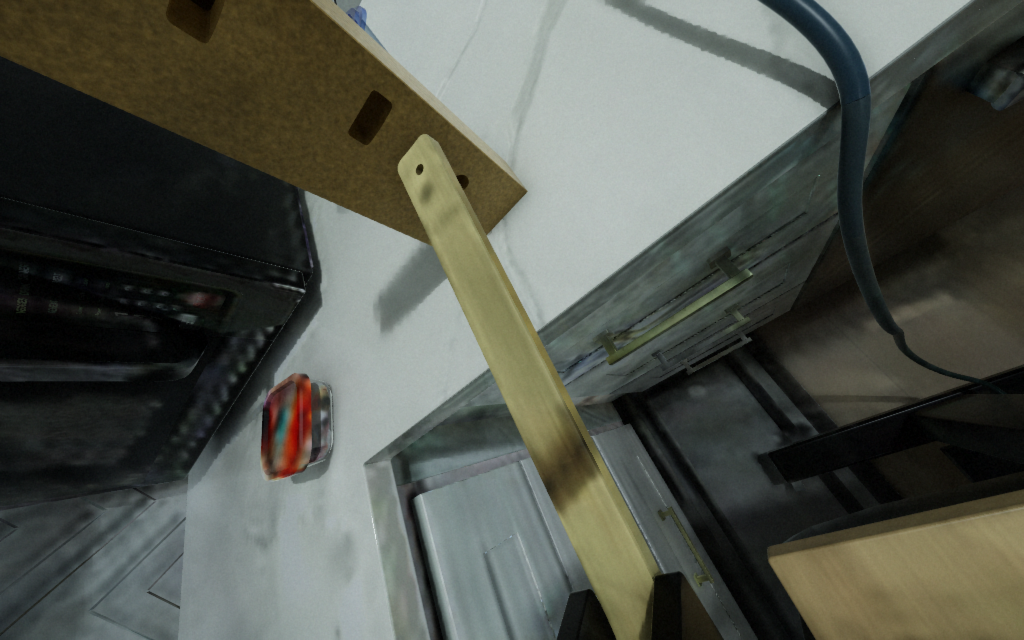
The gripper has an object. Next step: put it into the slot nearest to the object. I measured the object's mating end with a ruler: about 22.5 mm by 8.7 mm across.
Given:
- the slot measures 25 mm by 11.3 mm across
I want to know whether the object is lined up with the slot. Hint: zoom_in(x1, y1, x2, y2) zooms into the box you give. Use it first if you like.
zoom_in(290, 80, 530, 320)
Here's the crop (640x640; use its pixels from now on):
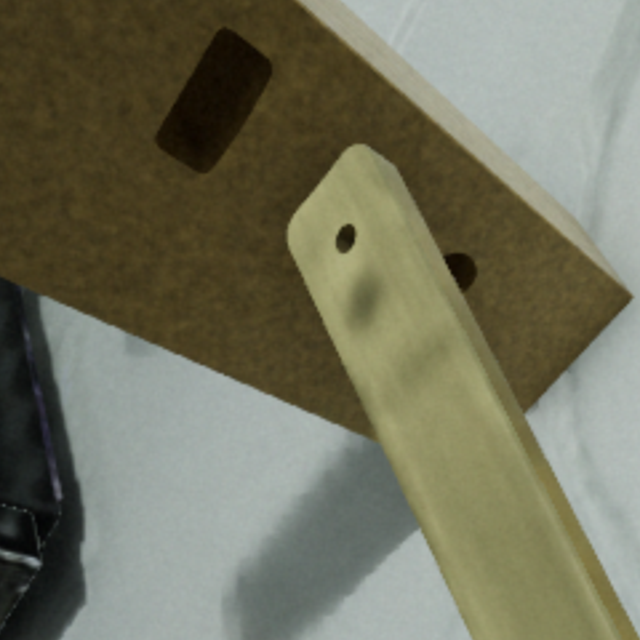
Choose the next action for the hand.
Swing the object's back end 11 degrees to the near side, pivoting on its leading end. Shift the object 0.0126 m left and 0.0050 m to the near side. Then guide it straight in.
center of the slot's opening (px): (215, 105)
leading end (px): (335, 191)
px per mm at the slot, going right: 5.5
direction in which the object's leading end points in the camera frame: [-0.43, -0.85, 0.30]
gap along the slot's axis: 0.0298 m
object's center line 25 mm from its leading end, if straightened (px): (378, 275)
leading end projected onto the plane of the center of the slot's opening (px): (291, 107)
